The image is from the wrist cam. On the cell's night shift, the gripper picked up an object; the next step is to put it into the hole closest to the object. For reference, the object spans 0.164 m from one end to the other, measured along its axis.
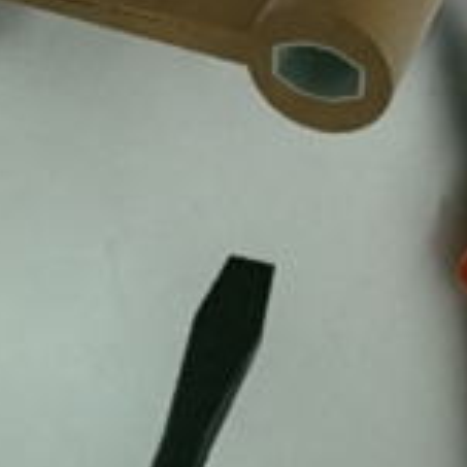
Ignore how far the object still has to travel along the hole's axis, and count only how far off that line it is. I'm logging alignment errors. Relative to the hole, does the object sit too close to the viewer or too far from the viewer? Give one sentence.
It sits too far from the viewer.

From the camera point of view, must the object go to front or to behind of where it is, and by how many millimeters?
To front, 14 mm

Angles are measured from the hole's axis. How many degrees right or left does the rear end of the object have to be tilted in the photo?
7° left.

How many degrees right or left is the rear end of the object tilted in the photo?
7° right.
